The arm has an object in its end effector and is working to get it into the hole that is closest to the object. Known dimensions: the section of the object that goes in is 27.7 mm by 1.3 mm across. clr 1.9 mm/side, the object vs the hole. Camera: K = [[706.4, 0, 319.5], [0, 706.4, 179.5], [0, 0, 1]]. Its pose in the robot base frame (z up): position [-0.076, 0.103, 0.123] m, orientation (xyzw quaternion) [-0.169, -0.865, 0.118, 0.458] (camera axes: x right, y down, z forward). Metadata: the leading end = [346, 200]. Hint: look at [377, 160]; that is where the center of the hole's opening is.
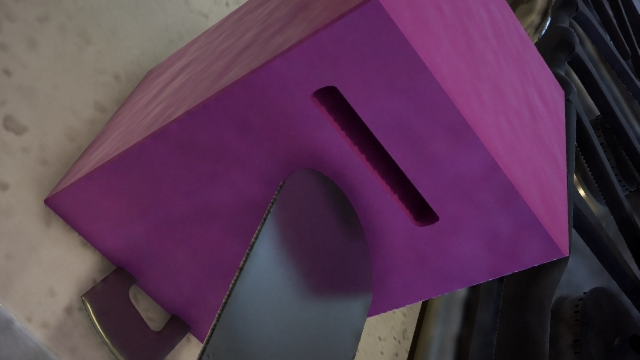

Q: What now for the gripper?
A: Tilt the object's back end 2.1 deg right, pivoting on its leading end. Twist it 8.6 deg counterclockwise, as seen from its back end. Shift the object 2.9 mm right and 6.0 mm to the near side. Then push it straight in.

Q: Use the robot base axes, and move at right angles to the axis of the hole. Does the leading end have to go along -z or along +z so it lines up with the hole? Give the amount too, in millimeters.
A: +z, 6.5 mm

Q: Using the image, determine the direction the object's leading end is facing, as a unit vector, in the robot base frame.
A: [-0.86, -0.51, 0.04]

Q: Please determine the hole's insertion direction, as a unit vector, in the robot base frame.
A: [-0.86, -0.52, 0.00]

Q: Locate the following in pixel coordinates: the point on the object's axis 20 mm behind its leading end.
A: [310, 292]

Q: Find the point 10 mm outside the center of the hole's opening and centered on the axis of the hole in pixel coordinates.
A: [365, 200]

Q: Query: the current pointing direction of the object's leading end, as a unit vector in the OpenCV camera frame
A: [0.28, -0.64, 0.72]

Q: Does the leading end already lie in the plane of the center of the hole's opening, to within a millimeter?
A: No

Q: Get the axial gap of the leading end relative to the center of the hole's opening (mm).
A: 4.8 mm

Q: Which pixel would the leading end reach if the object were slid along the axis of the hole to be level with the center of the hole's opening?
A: [352, 181]

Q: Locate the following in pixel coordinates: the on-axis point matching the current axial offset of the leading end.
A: [371, 179]

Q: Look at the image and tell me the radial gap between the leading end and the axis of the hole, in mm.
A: 6.7 mm
